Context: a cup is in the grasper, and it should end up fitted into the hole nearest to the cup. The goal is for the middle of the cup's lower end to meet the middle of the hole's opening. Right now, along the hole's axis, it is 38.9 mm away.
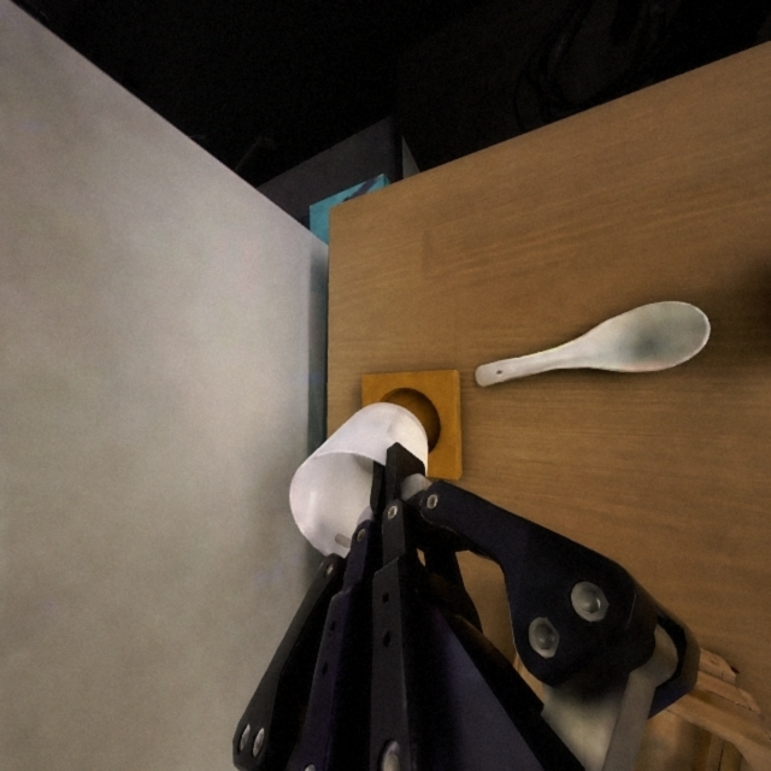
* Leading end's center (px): x=386, y=440
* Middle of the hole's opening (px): x=404, y=424
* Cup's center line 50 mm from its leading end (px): x=370, y=475
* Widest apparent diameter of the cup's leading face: 82 px
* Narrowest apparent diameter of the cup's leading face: 70 px
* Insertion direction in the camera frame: [0.46, 0.03, 0.89]
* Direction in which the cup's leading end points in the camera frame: [0.21, -0.27, 0.94]
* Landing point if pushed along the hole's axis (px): x=406, y=434
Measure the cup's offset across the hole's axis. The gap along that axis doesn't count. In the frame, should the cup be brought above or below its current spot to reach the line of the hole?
Above
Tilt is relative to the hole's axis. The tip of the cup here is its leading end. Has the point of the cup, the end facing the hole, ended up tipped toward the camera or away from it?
Away from it
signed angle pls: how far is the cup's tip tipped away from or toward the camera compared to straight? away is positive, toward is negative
+9°
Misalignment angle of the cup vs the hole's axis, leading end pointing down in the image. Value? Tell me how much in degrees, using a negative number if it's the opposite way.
-21
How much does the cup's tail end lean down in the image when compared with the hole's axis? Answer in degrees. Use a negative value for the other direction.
21
